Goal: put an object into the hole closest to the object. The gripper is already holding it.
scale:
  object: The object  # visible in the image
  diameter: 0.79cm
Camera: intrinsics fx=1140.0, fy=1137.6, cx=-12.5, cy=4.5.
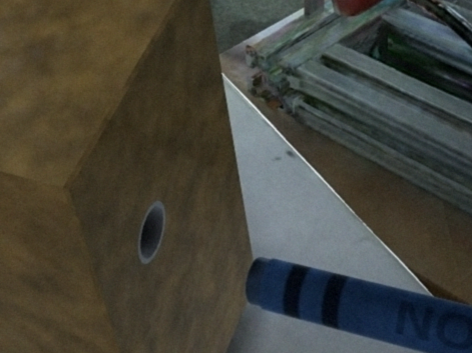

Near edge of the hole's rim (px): [142, 229]
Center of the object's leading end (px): [253, 280]
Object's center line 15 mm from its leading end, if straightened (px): [351, 308]
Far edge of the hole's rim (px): [161, 235]
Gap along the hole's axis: 18 mm
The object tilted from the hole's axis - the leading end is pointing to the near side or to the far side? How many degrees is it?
3° to the far side
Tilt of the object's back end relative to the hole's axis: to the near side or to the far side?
Near side
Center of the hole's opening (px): [152, 232]
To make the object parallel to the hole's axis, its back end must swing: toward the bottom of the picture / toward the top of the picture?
Down
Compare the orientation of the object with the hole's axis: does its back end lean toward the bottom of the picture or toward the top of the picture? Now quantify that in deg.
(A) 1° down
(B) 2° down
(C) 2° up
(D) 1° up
C
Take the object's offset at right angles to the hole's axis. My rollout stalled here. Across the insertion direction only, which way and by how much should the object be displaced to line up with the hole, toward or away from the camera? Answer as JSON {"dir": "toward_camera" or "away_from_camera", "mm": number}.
{"dir": "away_from_camera", "mm": 2}
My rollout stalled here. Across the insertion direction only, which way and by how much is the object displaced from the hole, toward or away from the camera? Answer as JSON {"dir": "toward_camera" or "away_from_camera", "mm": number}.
{"dir": "toward_camera", "mm": 2}
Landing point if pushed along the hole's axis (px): [143, 248]
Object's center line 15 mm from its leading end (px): [350, 304]
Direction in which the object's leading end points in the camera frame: [-0.82, -0.11, 0.56]
